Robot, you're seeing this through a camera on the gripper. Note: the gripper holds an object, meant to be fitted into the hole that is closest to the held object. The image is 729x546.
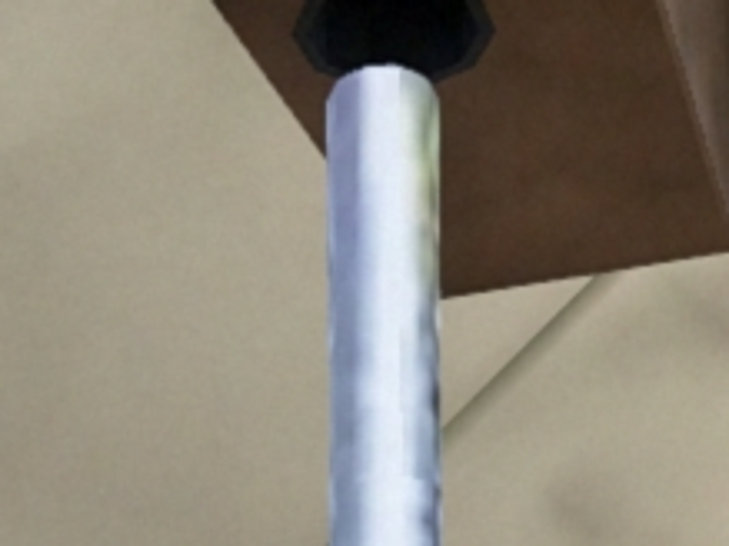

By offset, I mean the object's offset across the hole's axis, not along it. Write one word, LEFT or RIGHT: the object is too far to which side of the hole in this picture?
LEFT

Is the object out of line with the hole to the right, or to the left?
left

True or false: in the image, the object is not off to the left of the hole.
False

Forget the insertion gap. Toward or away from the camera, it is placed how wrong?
Too far away from the camera

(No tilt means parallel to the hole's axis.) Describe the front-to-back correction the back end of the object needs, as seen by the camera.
Leaning toward the camera
